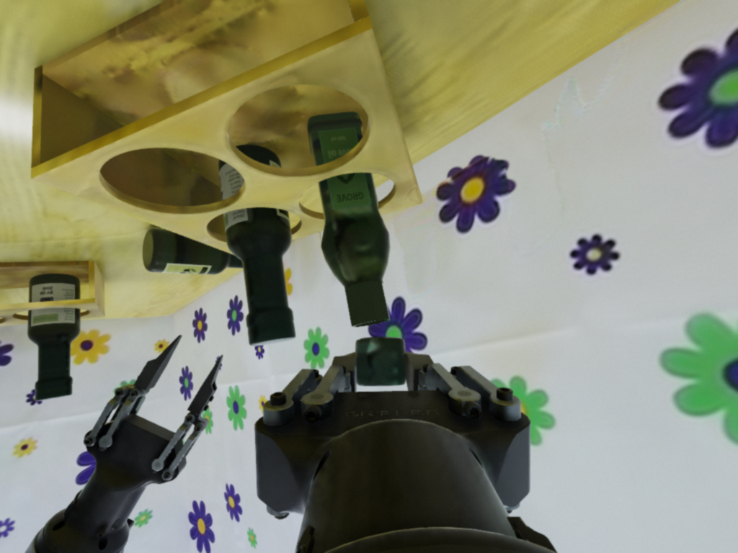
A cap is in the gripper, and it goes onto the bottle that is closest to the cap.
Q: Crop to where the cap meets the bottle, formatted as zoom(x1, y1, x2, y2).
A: zoom(320, 300, 420, 400)
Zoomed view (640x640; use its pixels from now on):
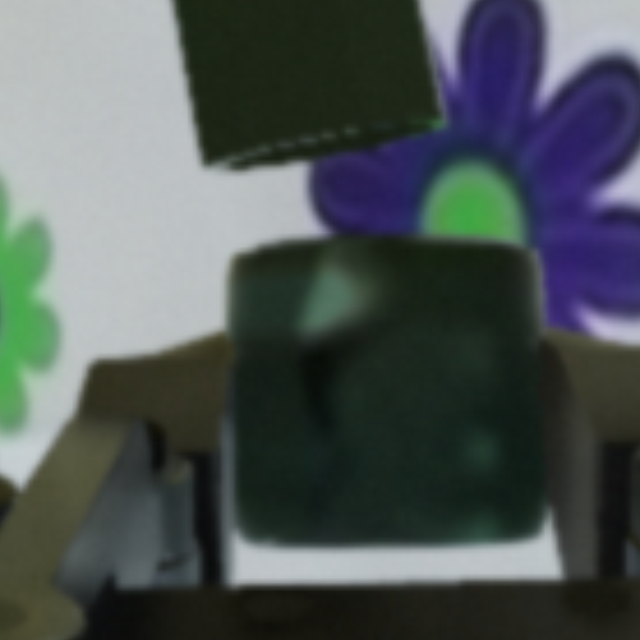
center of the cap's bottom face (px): [383, 245]
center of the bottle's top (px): [328, 147]
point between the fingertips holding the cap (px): [380, 355]
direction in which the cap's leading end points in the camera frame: [-0.02, -0.96, 0.27]
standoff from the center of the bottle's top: 1.08 cm
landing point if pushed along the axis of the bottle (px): [362, 140]
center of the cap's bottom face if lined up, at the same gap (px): [348, 252]
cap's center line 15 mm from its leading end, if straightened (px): [413, 396]
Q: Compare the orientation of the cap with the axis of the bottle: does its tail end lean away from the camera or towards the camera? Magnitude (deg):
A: 2.9 degrees towards
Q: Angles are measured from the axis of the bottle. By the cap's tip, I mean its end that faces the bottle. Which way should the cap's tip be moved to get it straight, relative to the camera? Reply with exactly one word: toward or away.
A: toward
